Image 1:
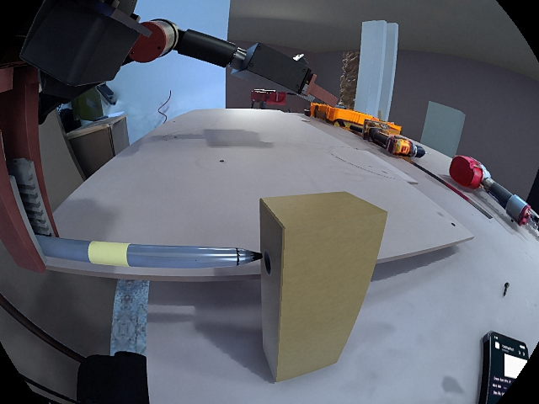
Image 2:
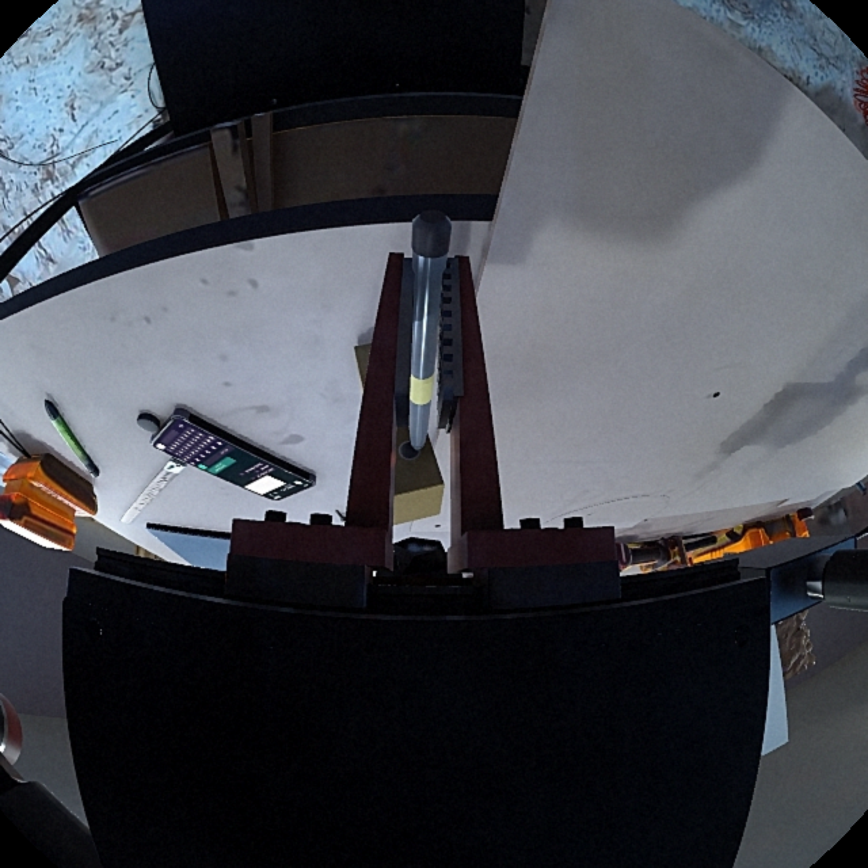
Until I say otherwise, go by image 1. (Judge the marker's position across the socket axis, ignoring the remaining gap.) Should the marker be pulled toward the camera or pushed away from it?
pulled
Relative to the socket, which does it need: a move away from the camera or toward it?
toward
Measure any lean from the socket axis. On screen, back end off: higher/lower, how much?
Higher, 5°
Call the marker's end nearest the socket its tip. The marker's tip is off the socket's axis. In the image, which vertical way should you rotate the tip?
Up
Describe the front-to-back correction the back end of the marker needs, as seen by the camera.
Leaning away from the camera
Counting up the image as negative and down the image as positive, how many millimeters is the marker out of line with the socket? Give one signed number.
-3 mm
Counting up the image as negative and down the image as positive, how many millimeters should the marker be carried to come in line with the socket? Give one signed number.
+3 mm
